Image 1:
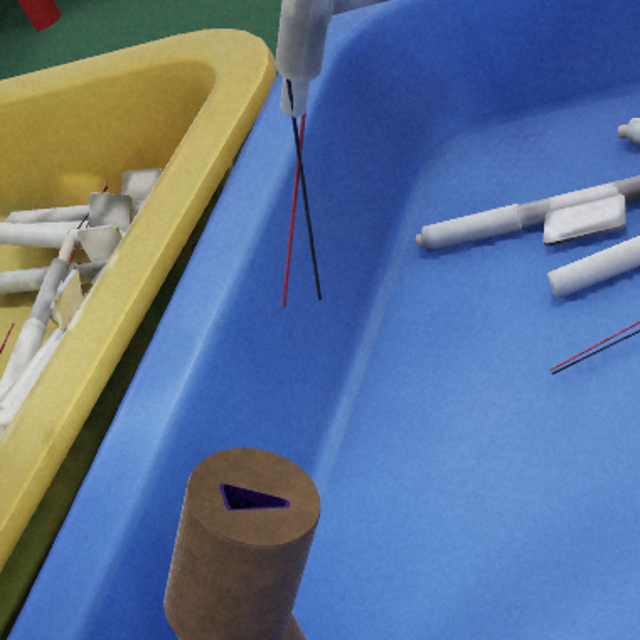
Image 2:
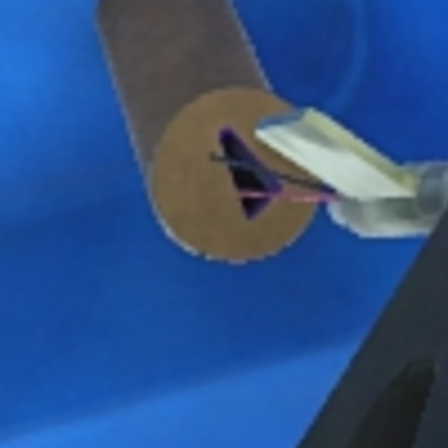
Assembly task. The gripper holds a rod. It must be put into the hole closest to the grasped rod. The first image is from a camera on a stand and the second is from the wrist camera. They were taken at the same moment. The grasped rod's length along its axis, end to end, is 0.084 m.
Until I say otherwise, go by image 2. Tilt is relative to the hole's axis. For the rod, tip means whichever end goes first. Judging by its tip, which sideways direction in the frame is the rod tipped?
Left
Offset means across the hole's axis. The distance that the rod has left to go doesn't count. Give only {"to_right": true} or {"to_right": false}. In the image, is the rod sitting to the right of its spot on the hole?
{"to_right": false}
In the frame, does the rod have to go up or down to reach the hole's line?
It has to go up in the frame.
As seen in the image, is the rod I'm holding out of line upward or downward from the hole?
downward
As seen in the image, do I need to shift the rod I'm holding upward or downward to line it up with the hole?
upward
